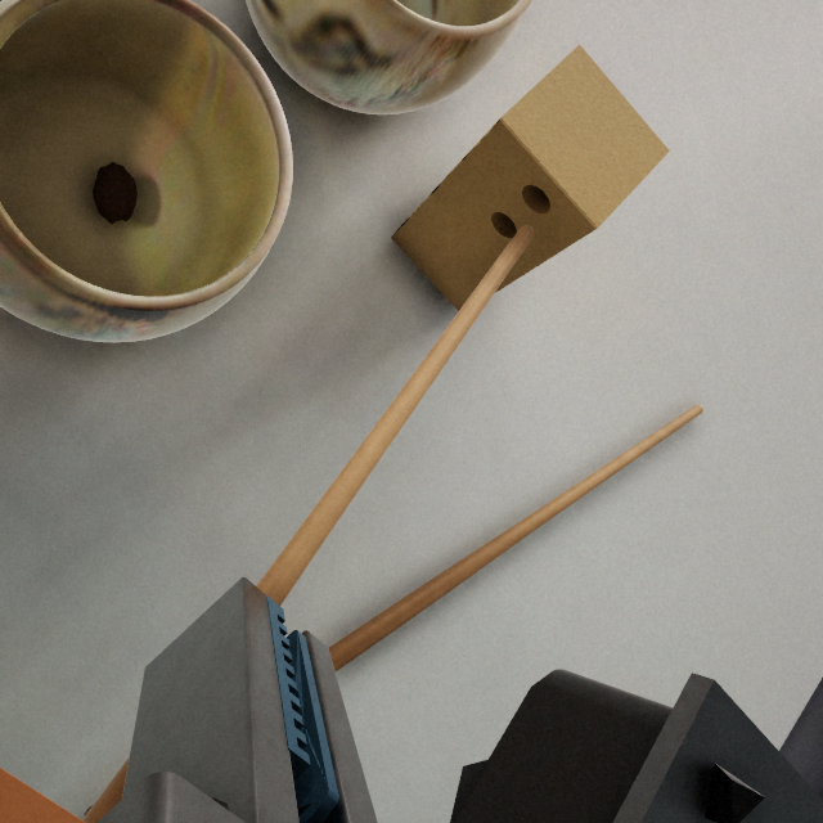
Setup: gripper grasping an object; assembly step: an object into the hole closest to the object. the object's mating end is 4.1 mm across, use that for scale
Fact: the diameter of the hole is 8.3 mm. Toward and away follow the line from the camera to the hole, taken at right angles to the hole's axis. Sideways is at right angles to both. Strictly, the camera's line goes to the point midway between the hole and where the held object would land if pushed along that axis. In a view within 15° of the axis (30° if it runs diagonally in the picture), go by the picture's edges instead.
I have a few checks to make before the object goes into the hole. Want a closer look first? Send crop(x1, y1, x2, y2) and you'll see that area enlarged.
crop(410, 130, 570, 290)
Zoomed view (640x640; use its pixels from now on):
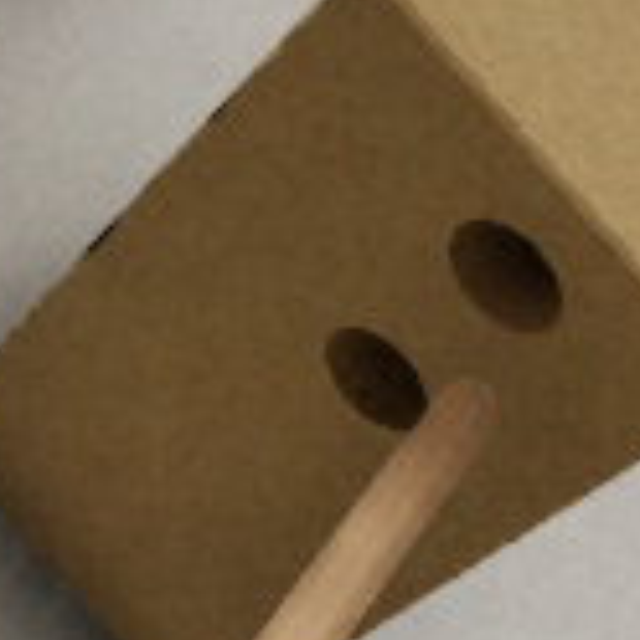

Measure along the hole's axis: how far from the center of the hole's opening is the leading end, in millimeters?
4 mm

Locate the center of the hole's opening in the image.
(505, 277)

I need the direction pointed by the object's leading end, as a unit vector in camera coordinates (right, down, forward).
[0.52, -0.73, 0.44]

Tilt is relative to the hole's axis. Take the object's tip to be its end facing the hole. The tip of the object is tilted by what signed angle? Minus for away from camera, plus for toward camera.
-7.6°

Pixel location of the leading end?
(478, 393)

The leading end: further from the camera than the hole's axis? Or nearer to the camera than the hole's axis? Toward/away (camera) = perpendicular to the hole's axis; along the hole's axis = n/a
further

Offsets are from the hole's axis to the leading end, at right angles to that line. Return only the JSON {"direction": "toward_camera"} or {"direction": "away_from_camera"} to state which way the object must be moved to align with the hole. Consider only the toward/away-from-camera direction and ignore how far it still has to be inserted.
{"direction": "toward_camera"}

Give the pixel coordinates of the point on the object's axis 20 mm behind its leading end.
(323, 608)

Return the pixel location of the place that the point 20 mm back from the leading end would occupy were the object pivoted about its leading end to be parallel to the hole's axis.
(275, 599)

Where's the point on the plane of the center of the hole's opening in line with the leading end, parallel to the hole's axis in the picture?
(518, 352)
